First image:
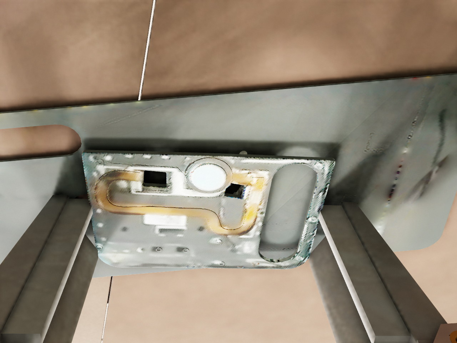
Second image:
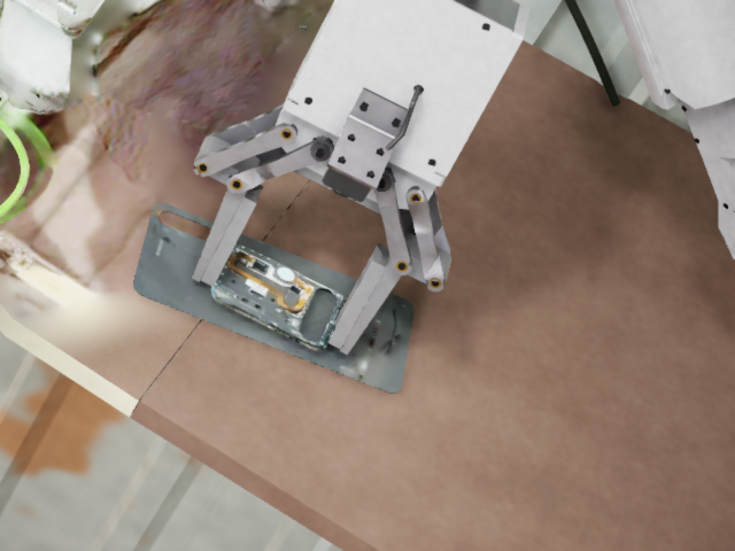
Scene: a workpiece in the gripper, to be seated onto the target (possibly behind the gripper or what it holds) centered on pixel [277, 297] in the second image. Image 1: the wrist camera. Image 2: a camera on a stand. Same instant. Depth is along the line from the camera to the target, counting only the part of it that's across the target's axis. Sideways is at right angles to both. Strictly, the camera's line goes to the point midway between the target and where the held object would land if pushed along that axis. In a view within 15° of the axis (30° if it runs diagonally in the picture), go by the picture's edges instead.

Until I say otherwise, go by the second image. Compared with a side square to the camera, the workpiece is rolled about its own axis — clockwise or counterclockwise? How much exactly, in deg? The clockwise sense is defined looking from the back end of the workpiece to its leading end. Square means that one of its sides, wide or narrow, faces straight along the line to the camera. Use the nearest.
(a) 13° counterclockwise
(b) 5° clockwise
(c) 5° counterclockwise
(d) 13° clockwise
c

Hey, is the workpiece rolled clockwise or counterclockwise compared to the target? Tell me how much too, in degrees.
8° clockwise

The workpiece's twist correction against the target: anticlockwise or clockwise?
The twist correction is anticlockwise.

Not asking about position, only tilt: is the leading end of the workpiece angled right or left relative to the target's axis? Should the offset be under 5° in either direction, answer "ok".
ok

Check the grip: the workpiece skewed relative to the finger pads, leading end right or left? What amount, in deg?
Can't tell exactly from this view: probably between 35° left and 19° right. I'd look again from closer, or from another side.

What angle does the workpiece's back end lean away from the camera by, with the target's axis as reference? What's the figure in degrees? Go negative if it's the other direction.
1

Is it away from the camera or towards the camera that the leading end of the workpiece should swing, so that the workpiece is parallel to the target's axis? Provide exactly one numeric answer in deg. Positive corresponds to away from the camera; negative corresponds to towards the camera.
1

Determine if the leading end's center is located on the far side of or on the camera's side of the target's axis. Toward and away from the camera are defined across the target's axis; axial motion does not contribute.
camera's side
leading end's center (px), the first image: [207, 214]
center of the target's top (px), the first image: [208, 195]
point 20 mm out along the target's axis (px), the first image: [210, 246]
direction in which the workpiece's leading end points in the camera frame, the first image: [-0.04, -0.64, 0.77]
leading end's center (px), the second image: [277, 297]
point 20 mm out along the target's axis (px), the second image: [291, 274]
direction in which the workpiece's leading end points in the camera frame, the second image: [-0.39, 0.64, 0.67]
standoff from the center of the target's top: 4 mm
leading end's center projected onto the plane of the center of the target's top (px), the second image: [274, 302]
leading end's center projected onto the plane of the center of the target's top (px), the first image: [207, 205]
